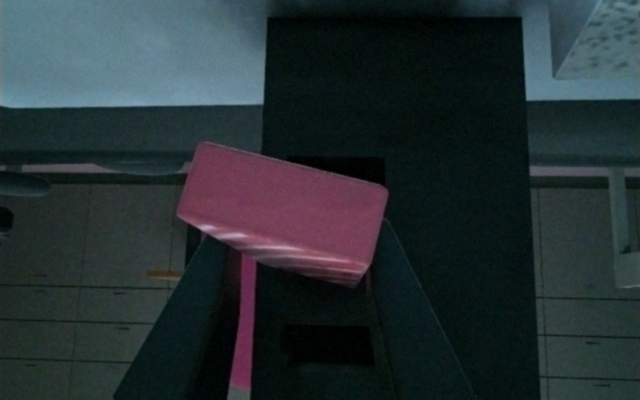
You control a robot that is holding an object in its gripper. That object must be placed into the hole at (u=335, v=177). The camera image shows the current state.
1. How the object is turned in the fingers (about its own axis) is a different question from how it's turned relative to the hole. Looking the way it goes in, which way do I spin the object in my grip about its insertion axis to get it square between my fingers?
Counterclockwise

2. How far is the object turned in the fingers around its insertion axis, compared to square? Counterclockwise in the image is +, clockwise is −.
-16°

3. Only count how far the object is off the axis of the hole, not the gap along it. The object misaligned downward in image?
Yes

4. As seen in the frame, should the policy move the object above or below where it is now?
Above

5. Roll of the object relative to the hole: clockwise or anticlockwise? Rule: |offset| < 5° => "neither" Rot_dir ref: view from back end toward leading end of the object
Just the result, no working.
clockwise

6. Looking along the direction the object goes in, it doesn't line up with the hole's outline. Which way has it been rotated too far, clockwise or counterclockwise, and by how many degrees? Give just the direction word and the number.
clockwise 13
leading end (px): (313, 256)
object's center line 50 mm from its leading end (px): (297, 229)
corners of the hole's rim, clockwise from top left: (287, 156), (385, 157), (385, 199), (285, 197)
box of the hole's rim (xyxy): [285, 156, 385, 199]
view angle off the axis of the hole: 13°
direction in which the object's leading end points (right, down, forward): [0.04, 0.19, 0.98]
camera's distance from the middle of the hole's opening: 14.8 cm
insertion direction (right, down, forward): [0.04, 0.19, 0.98]
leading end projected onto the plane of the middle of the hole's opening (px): (313, 257)
